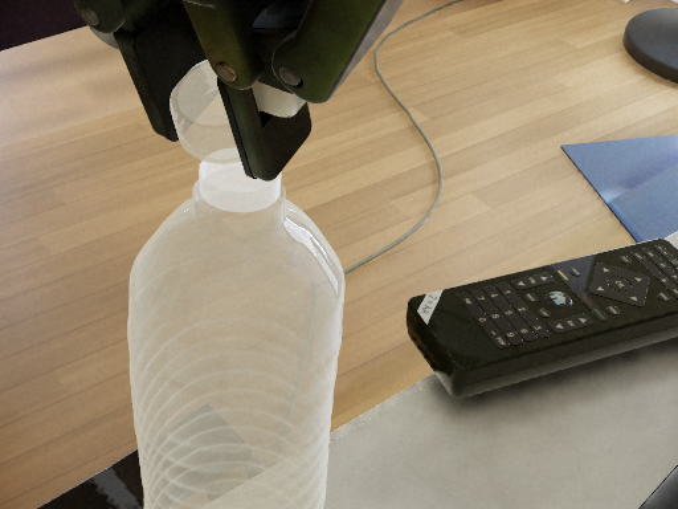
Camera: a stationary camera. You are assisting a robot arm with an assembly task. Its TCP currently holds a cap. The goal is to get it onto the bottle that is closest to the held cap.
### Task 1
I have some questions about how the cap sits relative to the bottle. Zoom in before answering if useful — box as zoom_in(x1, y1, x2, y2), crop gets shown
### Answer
zoom_in(150, 30, 330, 210)
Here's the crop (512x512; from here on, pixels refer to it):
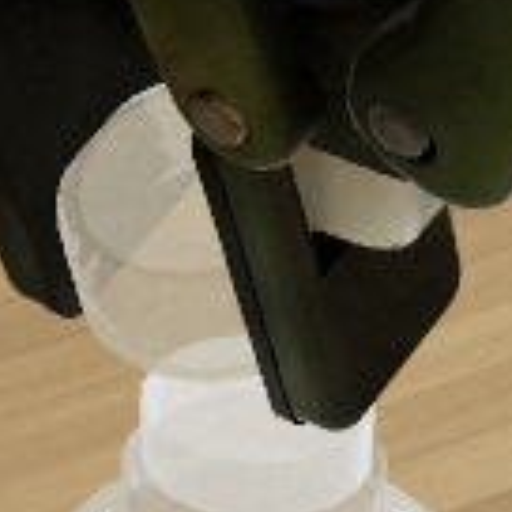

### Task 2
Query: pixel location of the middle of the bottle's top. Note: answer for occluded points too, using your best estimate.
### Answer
[258, 396]

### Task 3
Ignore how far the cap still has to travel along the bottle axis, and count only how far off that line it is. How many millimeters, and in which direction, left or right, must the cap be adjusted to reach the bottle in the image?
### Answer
2.8 mm, right

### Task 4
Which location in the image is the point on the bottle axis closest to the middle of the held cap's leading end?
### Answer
[259, 276]

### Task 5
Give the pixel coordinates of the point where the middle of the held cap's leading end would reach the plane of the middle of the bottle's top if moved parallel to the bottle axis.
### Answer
[228, 382]

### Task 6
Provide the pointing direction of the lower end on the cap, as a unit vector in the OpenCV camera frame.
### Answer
[0.12, 0.55, 0.83]

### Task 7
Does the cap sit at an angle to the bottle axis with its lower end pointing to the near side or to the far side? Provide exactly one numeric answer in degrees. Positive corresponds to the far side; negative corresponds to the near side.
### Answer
18

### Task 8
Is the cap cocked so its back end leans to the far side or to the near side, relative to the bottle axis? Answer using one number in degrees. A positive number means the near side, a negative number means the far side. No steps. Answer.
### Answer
18

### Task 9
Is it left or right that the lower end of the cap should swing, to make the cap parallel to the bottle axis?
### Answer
Left

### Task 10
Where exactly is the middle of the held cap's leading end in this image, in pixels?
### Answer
[229, 262]

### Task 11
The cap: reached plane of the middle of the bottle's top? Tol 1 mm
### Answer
No

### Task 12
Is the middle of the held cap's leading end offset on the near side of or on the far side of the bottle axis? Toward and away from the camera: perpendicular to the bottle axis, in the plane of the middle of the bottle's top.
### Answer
Far side

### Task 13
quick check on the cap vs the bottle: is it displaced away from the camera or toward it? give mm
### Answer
away from the camera, 2.3 mm

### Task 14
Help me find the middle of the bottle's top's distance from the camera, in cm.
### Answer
26.6 cm

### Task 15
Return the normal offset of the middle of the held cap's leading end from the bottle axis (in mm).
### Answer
3.6
